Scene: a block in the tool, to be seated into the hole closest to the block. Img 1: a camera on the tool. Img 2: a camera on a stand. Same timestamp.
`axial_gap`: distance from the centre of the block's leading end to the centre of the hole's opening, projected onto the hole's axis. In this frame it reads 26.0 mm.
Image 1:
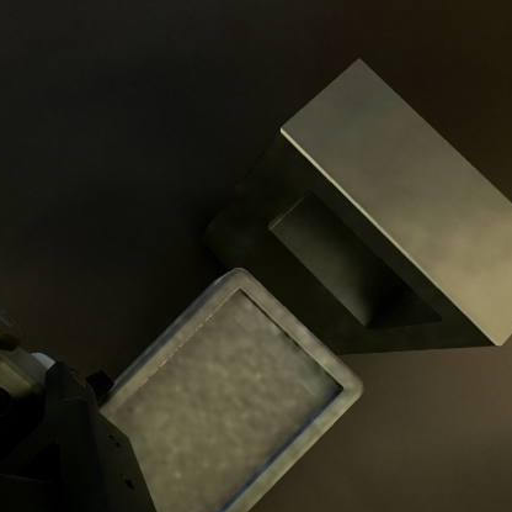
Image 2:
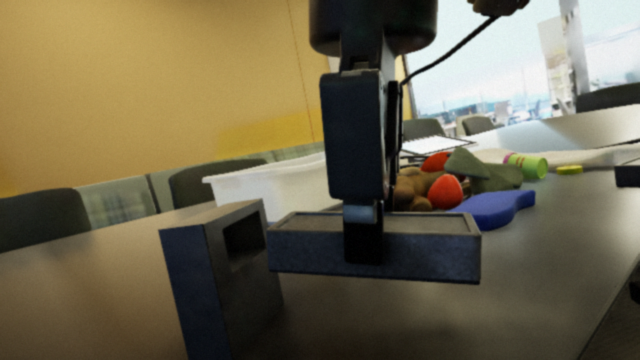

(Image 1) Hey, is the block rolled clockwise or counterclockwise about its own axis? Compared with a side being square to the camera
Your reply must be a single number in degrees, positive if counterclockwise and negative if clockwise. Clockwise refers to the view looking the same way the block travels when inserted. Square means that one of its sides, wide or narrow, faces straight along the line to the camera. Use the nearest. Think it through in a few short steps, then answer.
Across its leading end, its midline runs from (230, 270) to (343, 379)
Square to the camera, that would run from (227, 274) to (351, 379)
So it's rolled about 13° clockwise
Answer: -13

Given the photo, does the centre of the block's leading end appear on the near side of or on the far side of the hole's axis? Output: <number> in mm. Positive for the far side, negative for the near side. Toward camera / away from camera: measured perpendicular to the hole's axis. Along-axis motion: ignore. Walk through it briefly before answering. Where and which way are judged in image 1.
Image 1: leading end at (285, 323), hole at (343, 266)
Image 2: leading end at (280, 239), hole at (246, 239)
Let g be the gap along the axis, d the offset away from image 1's camera, and s the offset to the right in image 1
s ≈ -0.1 mm
In image 1 it looks 23.4 mm out along the axis: 0.84 g + 0.54 d = 23.4
In image 2 it looks 2.6 mm across the axis (down is positive): 0.89 d - 0.46 s = 2.6
Solving: g = 26.0 mm, d = 2.9 mm
Answer: 2.9

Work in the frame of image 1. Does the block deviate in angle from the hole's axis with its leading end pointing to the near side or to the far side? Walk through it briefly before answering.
If it were straight, the block would be seen about 67° from end-on
It's seen about 75° from end-on
Its tail end leans 75 - 67 = 8° to the far side, so its leading end points to the near side
Answer: near side
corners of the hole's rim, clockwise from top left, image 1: (266, 226), (310, 187), (444, 320), (369, 331)
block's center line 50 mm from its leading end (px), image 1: (174, 436)
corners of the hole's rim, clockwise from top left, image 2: (221, 228), (258, 210), (266, 248), (231, 273)
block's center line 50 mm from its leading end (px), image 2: (351, 241)
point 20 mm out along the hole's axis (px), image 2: (271, 236)
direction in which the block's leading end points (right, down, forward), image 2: [-0.96, 0.01, 0.27]
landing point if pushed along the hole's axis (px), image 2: (247, 242)
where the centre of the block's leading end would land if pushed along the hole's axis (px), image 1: (339, 270)
